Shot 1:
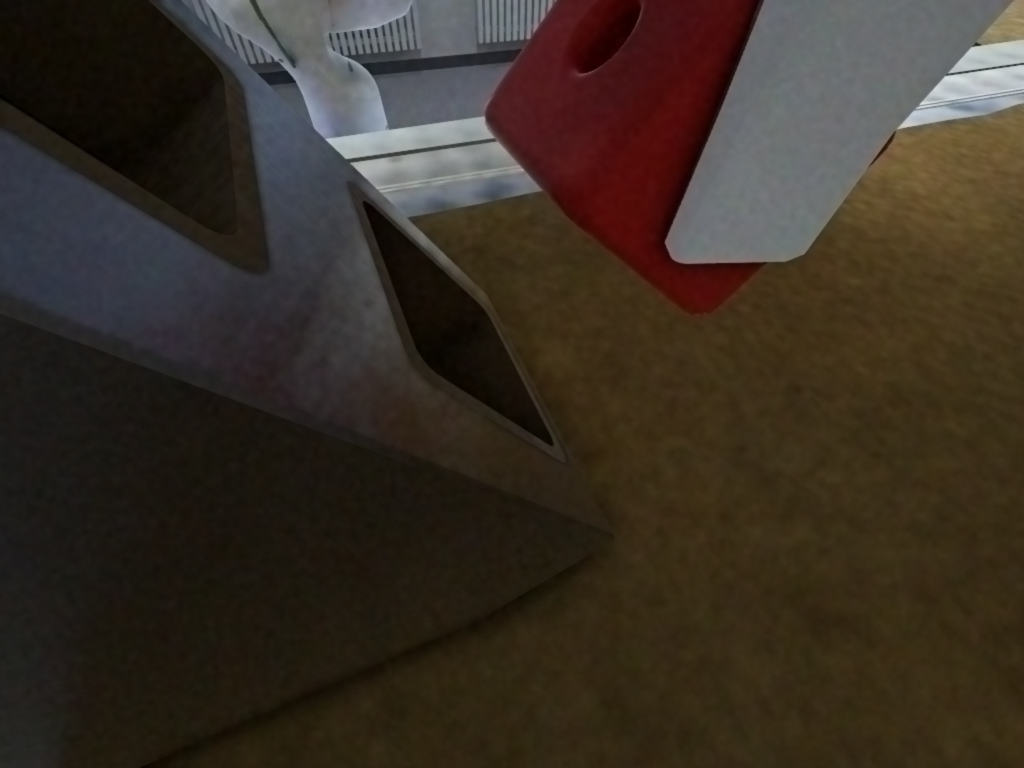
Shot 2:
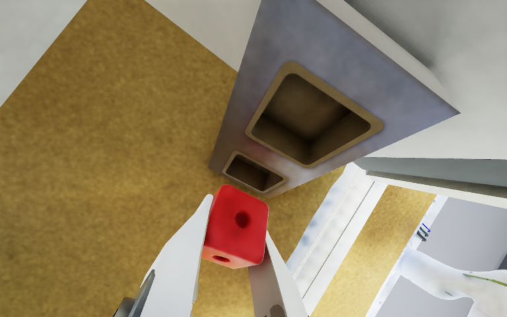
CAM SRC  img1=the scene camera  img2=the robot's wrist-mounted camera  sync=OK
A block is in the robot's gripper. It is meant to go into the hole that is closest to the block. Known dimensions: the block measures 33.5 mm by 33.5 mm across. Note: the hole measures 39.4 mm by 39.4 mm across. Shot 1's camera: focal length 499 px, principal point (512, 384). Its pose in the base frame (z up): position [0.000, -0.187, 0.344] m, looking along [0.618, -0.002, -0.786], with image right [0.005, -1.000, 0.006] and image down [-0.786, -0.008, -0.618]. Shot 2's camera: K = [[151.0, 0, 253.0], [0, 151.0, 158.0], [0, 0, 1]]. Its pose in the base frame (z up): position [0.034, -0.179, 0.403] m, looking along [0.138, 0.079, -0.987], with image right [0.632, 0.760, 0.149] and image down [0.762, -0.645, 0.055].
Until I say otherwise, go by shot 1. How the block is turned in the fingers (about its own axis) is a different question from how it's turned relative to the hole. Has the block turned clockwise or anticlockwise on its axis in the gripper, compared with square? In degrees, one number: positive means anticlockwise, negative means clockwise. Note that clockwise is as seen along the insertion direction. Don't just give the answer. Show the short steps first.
Across its leading end, its midline runs from (510, 159) to (644, 271)
Square in the fingers, that would run from (508, 156) to (647, 274)
So it's rolled about 3° anticlockwise
Final answer: 3

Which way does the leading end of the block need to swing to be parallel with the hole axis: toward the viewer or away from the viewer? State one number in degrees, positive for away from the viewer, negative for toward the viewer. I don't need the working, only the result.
-7

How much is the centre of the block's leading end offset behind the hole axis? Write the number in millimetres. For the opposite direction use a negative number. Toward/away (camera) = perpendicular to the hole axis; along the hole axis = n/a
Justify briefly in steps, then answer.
Shot 1: leading end at (587, 223), hole at (463, 328)
Shot 2: leading end at (237, 202), hole at (251, 175)
Let g be the gap along the axis, d the offset away from shot 1's camera, and s the offset downward in shot 1
s ≈ -1.2 mm
In shot 1 it looks 24.0 mm out along the axis: 0.97 g + 0.24 d = 24.0
In shot 2 it looks -2.6 mm across the axis (right is positive): 0.53 d - 0.85 s = -2.6
Solving: g = 26.4 mm, d = -6.8 mm
Final answer: -6.8

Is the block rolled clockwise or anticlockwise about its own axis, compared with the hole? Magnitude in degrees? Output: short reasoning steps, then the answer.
Across its leading end, its midline runs from (510, 159) to (644, 271)
Matched to the hole, that would run from (515, 163) to (639, 266)
So it's rolled about 5° clockwise
Final answer: clockwise, 5°

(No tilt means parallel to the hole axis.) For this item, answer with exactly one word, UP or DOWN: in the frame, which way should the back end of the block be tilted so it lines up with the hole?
DOWN

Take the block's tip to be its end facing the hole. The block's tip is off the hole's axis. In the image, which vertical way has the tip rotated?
Down
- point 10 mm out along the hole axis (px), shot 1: (509, 293)
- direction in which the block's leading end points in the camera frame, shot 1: [-0.63, 0.68, 0.37]
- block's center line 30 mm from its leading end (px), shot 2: (223, 251)
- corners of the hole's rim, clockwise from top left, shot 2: (237, 152), (285, 178), (262, 191), (224, 172)
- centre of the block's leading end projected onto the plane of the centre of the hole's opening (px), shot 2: (250, 170)
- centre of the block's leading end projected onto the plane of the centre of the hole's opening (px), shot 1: (451, 328)
